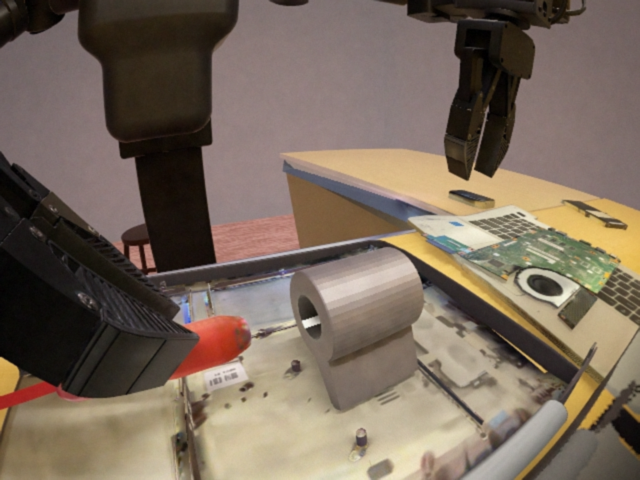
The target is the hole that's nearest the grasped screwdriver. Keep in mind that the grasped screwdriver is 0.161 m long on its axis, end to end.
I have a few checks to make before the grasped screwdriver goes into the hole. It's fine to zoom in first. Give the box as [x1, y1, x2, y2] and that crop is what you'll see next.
[170, 170, 380, 380]
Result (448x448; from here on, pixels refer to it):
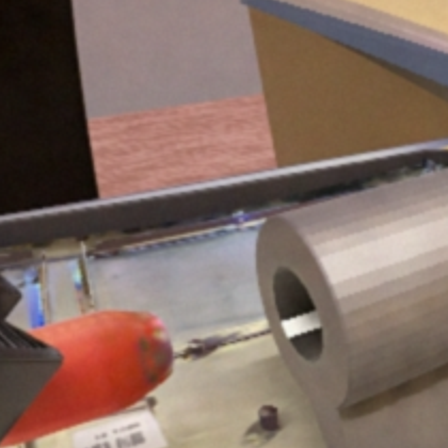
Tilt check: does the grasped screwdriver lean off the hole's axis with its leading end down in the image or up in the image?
up
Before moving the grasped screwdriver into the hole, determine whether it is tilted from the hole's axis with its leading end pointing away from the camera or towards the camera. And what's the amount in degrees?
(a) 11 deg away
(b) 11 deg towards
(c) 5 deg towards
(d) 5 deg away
a
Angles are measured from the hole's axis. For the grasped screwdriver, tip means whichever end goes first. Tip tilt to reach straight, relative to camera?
11° toward the camera.
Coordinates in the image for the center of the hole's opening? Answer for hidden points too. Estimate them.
[296, 315]
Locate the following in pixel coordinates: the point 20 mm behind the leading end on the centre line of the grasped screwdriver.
[77, 369]
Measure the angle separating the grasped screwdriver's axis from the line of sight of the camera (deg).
72 deg
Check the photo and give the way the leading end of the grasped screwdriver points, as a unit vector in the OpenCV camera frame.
[0.78, -0.19, 0.60]
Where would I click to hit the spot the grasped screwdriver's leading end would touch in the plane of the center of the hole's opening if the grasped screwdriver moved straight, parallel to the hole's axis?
[292, 300]
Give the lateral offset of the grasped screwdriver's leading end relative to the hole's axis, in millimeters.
3.6 mm
